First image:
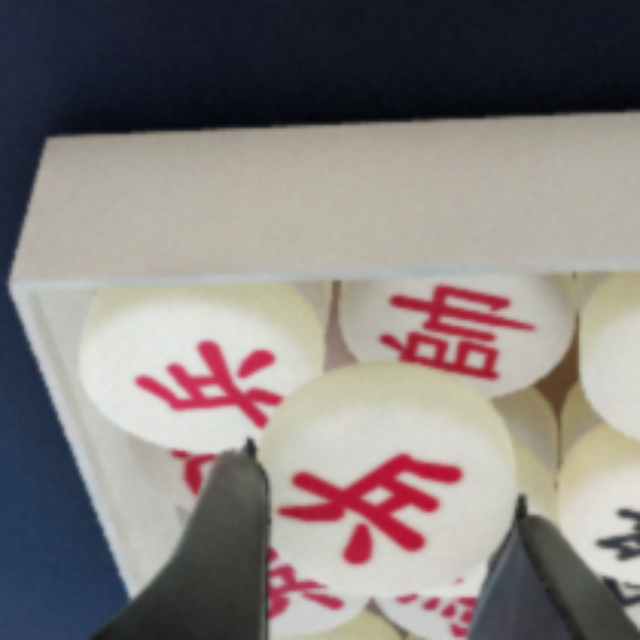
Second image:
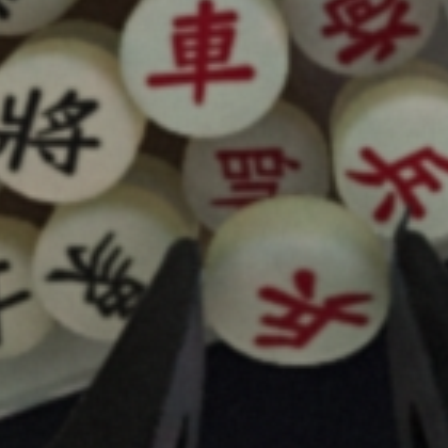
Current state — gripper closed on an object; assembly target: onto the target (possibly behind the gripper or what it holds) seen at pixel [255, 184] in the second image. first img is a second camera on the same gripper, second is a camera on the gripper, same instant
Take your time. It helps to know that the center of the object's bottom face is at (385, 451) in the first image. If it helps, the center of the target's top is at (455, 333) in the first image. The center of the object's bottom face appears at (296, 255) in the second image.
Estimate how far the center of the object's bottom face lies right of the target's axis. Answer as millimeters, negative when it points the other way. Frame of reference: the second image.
7.1
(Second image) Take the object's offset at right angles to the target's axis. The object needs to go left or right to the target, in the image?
Left
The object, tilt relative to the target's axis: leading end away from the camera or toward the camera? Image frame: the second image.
Toward
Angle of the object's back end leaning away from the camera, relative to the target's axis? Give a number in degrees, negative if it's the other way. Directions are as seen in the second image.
12
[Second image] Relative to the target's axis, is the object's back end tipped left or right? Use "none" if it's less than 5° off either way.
none
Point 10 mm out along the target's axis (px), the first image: (452, 404)
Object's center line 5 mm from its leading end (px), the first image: (385, 484)
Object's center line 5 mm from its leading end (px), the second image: (295, 284)
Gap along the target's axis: 18.4 mm
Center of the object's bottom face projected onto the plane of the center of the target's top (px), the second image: (295, 185)
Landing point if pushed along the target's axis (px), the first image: (395, 317)
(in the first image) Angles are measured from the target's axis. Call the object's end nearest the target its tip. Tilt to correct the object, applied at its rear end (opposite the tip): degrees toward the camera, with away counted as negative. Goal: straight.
-11°
